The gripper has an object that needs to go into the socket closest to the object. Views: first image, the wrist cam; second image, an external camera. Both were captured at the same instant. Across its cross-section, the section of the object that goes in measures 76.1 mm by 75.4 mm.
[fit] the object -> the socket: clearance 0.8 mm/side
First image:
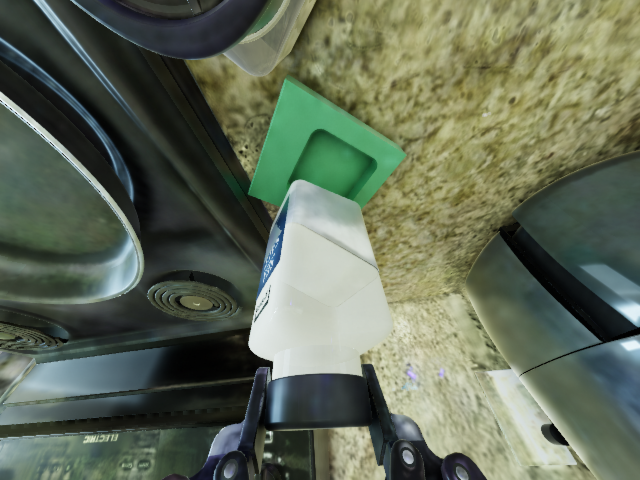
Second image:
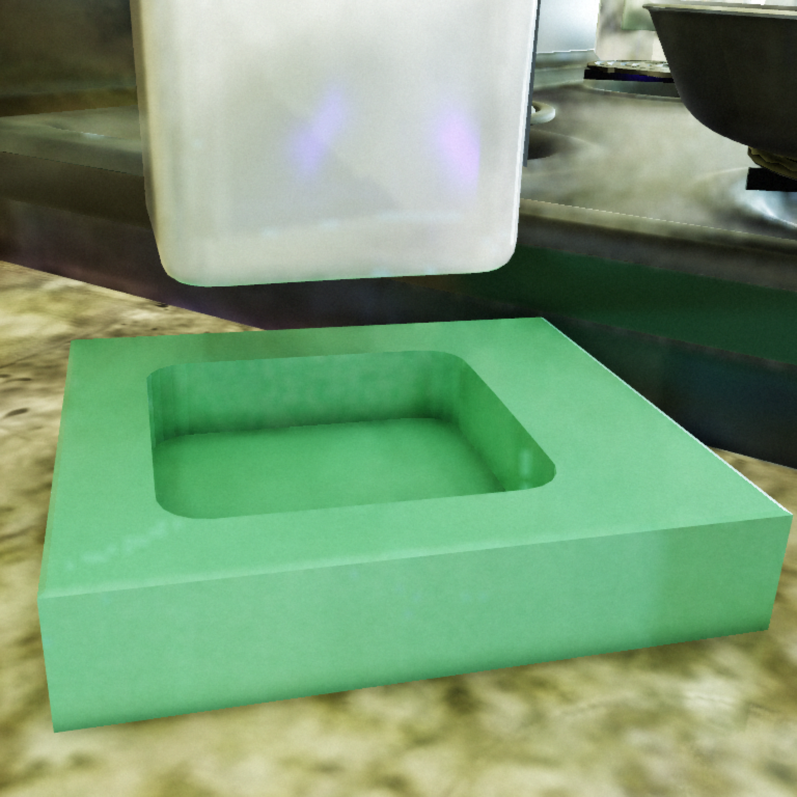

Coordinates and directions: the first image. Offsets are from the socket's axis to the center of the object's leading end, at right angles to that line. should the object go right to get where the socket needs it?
yes
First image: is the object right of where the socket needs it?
no
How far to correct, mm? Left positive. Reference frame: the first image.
-20.6 mm
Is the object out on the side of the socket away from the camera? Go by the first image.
Yes
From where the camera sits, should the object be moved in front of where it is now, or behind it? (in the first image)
in front
